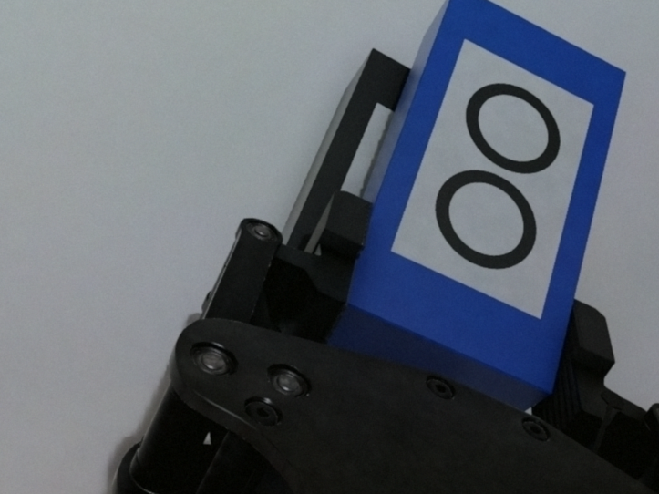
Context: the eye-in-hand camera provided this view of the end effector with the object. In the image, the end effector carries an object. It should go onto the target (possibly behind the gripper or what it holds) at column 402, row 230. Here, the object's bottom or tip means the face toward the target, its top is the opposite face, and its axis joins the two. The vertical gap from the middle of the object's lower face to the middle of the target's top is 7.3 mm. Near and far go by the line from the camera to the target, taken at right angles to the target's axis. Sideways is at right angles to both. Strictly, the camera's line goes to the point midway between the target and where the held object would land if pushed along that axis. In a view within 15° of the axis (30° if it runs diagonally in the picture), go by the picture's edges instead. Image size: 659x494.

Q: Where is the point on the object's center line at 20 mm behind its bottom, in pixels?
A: (500, 171)

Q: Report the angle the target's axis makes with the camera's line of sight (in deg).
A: 34°

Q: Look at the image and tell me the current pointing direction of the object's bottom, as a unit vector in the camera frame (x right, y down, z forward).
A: [-0.37, 0.40, 0.84]

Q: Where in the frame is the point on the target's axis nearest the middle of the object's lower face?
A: (416, 217)

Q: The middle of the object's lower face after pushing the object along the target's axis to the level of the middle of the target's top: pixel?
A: (448, 229)

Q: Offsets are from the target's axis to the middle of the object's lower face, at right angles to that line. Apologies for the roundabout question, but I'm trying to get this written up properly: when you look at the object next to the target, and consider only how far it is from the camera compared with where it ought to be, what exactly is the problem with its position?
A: It's too far from the camera

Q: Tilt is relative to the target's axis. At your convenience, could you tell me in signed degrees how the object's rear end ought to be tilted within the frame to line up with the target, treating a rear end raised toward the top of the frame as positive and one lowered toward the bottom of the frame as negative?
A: -3°

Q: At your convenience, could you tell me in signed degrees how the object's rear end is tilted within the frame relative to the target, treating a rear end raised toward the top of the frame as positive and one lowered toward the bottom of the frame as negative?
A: +3°

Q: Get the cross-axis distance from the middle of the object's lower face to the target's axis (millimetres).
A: 11 mm
